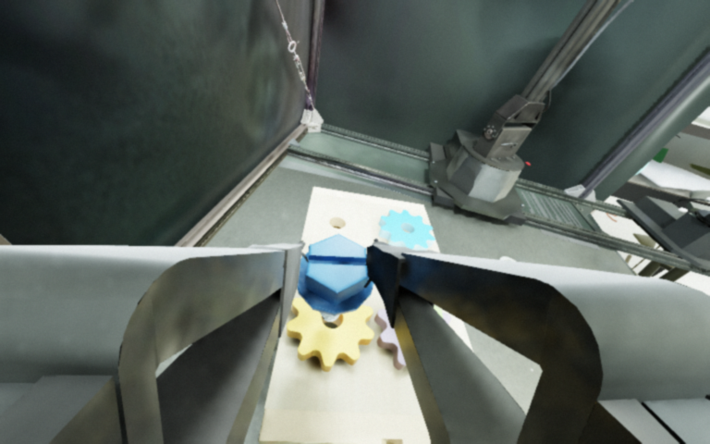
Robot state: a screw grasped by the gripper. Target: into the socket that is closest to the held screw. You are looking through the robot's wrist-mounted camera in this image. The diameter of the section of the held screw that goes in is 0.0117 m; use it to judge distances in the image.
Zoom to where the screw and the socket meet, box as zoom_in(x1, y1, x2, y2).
zoom_in(270, 250, 380, 360)
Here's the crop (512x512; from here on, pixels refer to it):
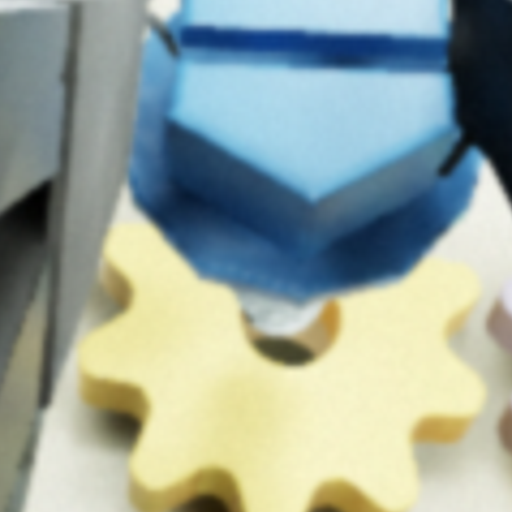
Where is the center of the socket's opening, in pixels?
(291, 315)
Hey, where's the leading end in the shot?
(282, 292)
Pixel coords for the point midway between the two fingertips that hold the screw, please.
(313, 39)
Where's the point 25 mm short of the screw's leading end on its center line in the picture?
(295, 210)
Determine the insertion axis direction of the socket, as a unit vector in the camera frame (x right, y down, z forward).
[-0.20, 0.73, 0.66]
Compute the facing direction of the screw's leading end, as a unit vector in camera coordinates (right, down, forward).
[-0.13, 0.63, 0.77]
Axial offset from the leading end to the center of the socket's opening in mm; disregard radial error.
13.0 mm
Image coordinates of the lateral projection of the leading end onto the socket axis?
(305, 266)
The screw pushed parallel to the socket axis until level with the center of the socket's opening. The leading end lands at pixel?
(268, 341)
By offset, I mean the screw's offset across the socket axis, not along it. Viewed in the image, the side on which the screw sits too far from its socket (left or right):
Left
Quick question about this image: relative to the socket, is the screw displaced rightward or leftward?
It's displaced leftward.
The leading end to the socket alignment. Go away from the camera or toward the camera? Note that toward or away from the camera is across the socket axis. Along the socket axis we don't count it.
away
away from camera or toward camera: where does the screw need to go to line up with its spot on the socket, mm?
away from camera, 4.3 mm
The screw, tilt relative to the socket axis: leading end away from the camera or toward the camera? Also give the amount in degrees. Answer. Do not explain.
away, 9 degrees
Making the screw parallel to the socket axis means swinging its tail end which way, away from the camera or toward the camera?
away
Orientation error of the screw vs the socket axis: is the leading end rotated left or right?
right
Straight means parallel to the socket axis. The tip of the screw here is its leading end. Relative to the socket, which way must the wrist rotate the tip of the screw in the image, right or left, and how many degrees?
Left, 2 degrees
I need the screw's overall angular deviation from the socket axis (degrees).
9 degrees
